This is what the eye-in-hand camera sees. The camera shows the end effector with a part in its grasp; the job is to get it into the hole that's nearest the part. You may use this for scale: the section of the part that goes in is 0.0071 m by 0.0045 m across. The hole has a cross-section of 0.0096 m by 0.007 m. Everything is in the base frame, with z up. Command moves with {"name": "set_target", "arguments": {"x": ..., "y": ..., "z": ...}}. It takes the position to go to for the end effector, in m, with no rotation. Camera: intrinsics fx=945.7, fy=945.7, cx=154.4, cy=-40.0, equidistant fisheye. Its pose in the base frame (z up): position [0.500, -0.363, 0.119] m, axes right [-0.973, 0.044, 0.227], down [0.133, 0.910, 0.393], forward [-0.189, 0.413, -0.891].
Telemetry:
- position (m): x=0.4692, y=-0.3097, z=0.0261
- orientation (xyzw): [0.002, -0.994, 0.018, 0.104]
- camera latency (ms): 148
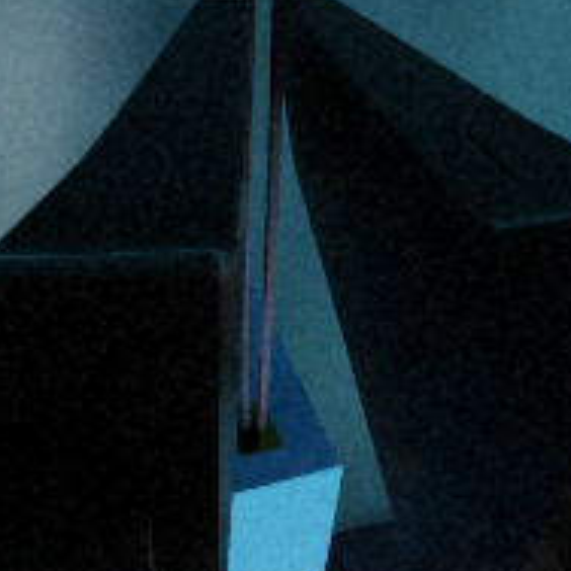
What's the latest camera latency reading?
148 ms
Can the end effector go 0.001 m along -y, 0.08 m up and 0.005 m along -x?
{"name": "set_target", "arguments": {"x": 0.4642, "y": -0.3107, "z": 0.1061}}
